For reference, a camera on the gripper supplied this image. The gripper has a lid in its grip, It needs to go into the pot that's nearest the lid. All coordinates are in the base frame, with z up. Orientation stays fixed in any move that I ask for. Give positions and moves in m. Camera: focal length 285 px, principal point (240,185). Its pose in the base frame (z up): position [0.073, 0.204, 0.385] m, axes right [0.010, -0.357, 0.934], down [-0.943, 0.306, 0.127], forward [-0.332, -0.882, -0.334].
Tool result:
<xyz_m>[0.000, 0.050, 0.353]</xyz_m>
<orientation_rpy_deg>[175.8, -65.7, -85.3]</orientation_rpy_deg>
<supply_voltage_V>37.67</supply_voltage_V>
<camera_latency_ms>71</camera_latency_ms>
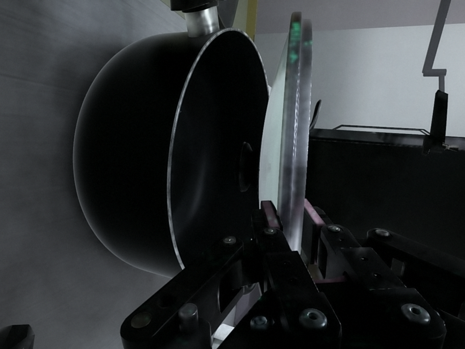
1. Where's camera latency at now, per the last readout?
71 ms
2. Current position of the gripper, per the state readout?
[0.000, 0.050, 0.353]
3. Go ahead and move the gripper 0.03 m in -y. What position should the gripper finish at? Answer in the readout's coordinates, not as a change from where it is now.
[0.000, 0.020, 0.353]
